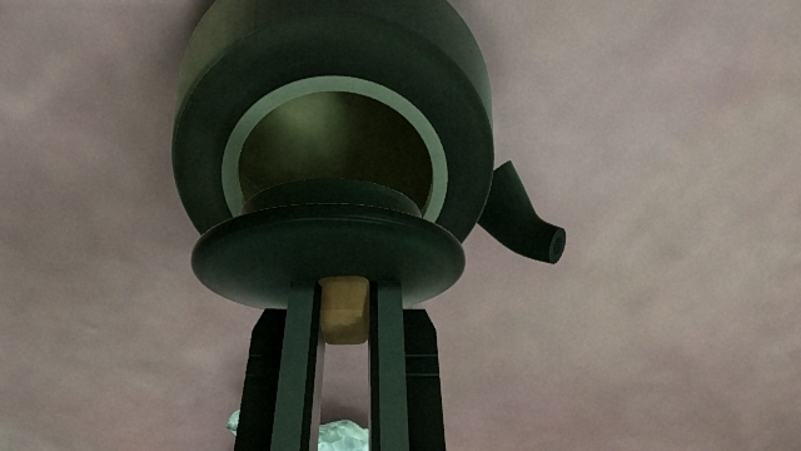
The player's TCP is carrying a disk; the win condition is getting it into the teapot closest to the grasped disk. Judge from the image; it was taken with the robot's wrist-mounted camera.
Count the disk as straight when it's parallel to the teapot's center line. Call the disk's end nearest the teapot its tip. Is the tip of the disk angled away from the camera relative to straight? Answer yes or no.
no

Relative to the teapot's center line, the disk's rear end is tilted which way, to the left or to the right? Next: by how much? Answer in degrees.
1.0 deg right
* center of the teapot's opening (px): (336, 185)

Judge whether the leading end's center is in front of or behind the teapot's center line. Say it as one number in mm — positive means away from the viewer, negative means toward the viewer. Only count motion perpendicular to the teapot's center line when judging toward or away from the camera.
-1
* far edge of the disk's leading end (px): (330, 257)
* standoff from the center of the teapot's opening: 19 mm
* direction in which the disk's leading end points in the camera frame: [-0.04, -0.90, 0.43]
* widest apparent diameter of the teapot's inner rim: 197 px
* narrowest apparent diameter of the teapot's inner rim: 171 px

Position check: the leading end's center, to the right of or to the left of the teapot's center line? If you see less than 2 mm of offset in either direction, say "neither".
neither

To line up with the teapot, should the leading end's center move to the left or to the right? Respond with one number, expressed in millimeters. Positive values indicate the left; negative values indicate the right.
-1
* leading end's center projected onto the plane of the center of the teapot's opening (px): (333, 183)
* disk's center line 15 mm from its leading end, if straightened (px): (330, 260)
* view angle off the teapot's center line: 28.9 deg
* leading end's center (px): (331, 222)
